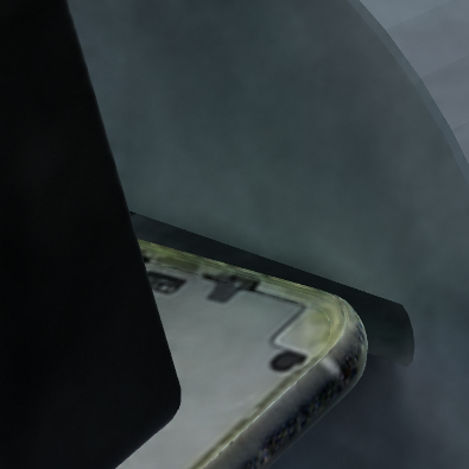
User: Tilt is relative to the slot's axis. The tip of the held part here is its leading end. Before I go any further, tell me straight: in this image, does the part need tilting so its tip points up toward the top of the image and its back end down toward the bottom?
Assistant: No

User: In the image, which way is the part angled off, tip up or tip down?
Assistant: Tip up

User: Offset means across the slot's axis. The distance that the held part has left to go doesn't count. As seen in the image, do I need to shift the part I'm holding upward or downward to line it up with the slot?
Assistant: downward
